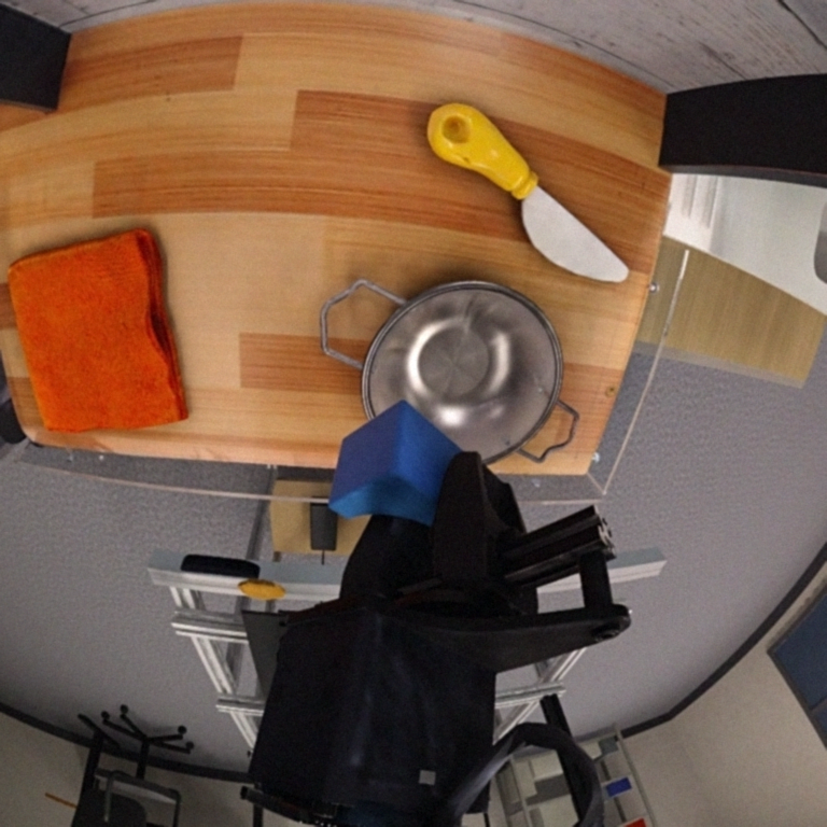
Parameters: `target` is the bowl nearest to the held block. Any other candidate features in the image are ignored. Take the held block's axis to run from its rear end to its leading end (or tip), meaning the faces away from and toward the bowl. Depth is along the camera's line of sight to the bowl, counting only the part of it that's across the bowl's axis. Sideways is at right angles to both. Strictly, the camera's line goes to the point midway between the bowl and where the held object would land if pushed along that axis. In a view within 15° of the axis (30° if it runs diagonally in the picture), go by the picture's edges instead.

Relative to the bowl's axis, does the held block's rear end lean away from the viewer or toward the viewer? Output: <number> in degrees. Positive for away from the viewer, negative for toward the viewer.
9
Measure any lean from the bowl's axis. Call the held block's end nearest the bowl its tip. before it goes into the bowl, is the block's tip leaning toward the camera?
yes
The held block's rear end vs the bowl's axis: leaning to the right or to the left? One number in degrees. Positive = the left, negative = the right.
15
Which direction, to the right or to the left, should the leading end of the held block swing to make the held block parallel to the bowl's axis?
left
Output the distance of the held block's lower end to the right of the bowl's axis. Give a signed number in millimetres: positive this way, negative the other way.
-28
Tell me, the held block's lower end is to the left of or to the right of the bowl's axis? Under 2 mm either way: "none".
left
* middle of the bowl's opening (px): (468, 386)
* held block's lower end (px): (428, 464)
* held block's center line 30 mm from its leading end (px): (425, 534)
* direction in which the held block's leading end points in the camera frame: [0.05, -0.67, 0.74]
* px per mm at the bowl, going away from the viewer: 1.9
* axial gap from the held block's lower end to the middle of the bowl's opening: 46 mm
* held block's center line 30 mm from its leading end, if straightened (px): (443, 519)
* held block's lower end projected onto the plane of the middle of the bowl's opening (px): (412, 407)
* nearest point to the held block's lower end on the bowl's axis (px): (498, 438)
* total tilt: 17°
